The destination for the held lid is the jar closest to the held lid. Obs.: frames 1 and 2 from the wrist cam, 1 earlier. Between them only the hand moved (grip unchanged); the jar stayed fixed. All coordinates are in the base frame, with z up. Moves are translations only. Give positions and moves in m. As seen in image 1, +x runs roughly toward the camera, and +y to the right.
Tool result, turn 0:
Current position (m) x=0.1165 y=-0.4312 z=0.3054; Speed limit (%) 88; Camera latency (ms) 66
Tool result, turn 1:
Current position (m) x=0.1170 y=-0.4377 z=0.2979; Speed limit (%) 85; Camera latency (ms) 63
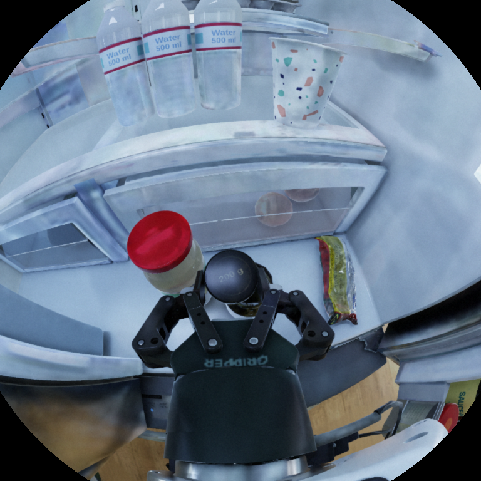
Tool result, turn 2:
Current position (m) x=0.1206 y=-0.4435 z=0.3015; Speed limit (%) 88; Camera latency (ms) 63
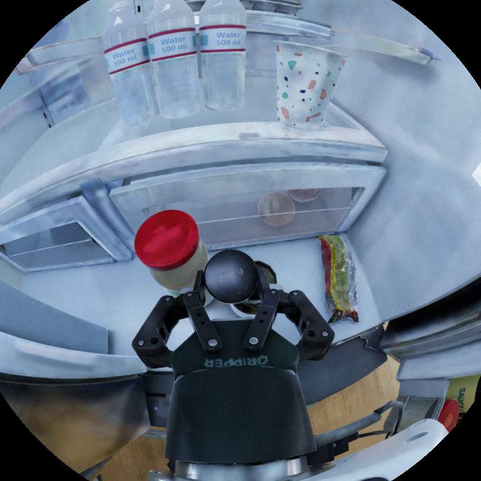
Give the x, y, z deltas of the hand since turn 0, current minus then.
x=0.0041 y=-0.0123 z=-0.0039
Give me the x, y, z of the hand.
x=0.1206 y=-0.4435 z=0.3015
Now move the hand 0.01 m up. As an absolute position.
x=0.1206 y=-0.4435 z=0.3115
